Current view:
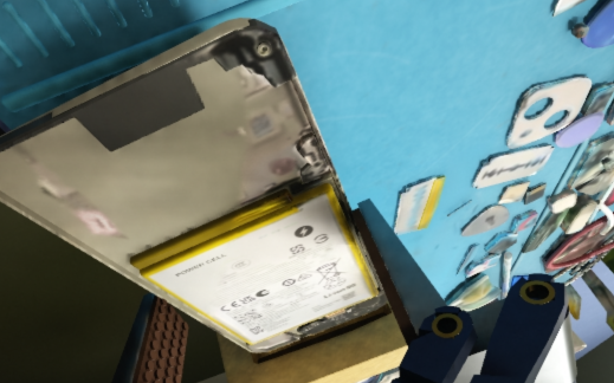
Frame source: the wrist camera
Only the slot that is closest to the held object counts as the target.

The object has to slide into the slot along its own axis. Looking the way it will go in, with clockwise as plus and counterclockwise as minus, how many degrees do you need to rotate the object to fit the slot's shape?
-2.9°

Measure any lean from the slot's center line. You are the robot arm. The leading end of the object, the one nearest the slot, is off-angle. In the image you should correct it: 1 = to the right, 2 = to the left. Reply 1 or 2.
2

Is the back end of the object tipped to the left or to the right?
left

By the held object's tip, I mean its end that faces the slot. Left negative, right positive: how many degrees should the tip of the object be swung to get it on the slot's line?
-10.0°
